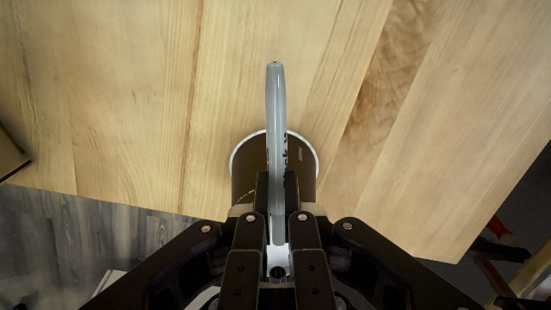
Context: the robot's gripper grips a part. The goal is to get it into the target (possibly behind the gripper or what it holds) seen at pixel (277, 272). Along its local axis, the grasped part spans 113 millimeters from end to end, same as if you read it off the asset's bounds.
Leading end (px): [279, 240]
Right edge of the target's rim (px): [284, 272]
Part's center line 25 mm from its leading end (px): [278, 210]
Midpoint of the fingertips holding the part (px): [277, 185]
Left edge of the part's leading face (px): [272, 241]
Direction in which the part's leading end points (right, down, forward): [0.02, 0.87, 0.49]
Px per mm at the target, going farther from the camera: 1.2
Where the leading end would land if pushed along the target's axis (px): [280, 277]
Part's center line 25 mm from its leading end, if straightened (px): [277, 210]
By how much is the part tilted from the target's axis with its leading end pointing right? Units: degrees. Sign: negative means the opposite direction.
-1
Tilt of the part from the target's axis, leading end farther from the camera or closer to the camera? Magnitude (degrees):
0°
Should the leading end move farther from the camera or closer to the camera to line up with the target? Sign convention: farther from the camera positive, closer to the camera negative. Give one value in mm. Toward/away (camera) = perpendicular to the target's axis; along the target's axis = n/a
4.3
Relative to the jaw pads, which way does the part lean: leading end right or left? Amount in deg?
0°
